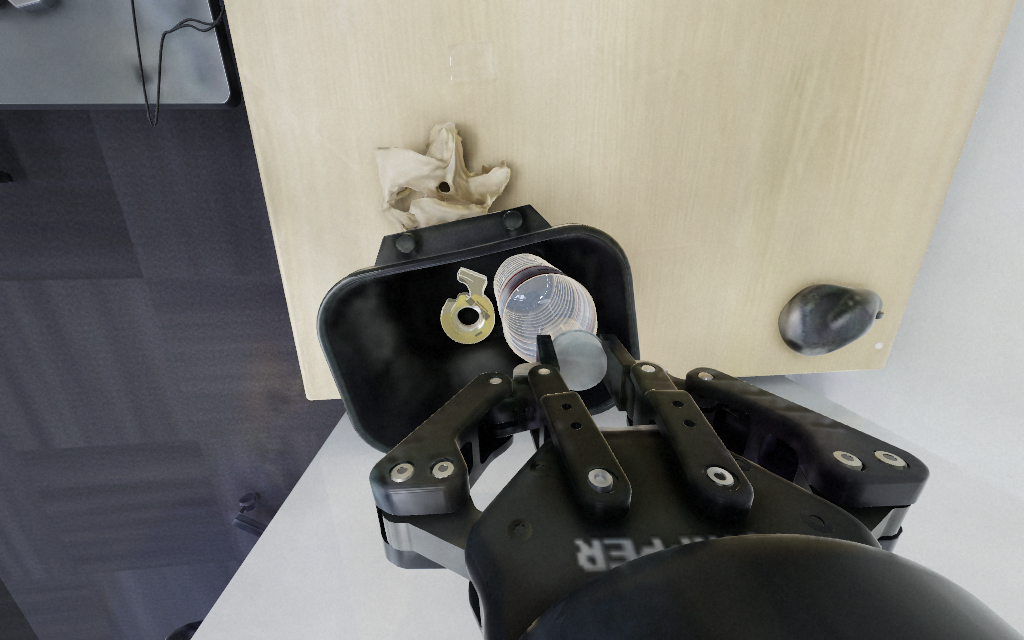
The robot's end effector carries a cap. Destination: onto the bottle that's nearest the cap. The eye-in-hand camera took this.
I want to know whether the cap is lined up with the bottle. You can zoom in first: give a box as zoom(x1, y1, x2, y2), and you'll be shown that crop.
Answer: zoom(530, 300, 630, 400)
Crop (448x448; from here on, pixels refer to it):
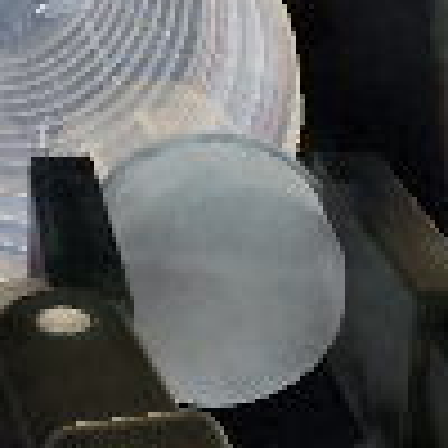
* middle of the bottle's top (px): x=171, y=213
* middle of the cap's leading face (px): x=202, y=248
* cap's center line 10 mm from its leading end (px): x=219, y=291
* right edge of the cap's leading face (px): x=332, y=249
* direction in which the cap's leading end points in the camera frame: [0.00, -0.36, 0.93]
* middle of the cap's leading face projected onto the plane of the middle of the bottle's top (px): x=175, y=209
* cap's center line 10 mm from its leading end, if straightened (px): x=229, y=285
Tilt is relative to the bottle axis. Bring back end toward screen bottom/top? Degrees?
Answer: Toward screen top, 4°
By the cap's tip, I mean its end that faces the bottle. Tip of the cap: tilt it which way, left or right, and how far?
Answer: 6° to the left
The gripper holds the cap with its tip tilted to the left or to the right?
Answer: The tip is tilted to the right.
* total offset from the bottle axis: 0.07 cm
